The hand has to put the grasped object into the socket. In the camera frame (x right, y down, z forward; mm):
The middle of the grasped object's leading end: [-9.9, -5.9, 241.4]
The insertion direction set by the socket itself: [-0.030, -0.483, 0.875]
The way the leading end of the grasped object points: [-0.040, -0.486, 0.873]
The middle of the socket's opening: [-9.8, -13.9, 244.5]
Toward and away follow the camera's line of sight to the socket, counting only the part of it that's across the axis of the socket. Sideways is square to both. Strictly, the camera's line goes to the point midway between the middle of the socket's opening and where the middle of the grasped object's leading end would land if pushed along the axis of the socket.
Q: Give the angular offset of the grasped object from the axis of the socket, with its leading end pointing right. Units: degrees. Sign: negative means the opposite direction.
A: -0.6

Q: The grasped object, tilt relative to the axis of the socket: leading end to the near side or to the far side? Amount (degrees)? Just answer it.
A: Near side, 0.2 degrees

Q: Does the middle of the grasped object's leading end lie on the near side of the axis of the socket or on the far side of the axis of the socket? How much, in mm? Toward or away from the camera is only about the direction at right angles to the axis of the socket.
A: Far side, 5.5 mm

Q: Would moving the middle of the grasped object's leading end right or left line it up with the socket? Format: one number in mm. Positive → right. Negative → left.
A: +0.1
